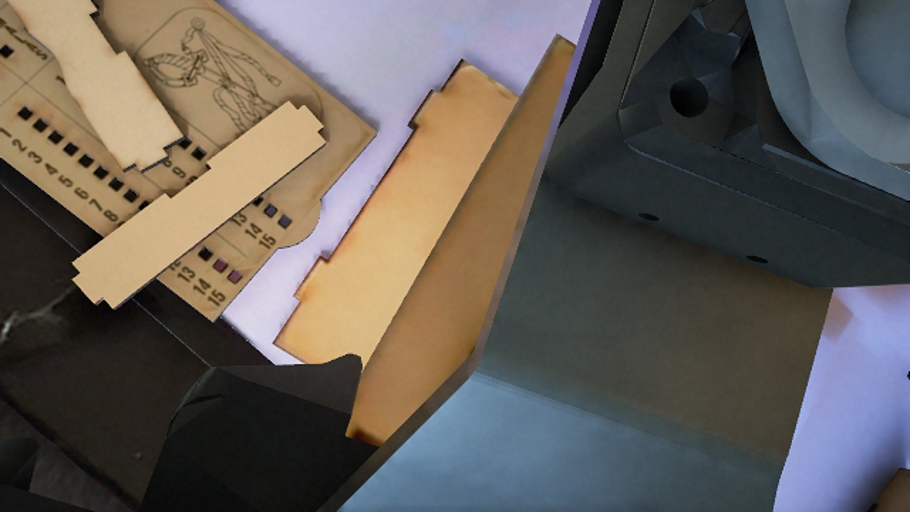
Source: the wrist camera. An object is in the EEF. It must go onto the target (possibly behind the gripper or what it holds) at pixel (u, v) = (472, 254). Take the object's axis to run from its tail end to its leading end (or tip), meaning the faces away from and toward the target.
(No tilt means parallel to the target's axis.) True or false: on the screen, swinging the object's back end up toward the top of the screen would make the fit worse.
True

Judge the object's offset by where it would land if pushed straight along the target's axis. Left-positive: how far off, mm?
10 mm

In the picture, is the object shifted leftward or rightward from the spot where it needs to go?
It's shifted leftward.

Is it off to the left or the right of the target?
left

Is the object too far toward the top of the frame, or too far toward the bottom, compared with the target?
Too far toward the bottom
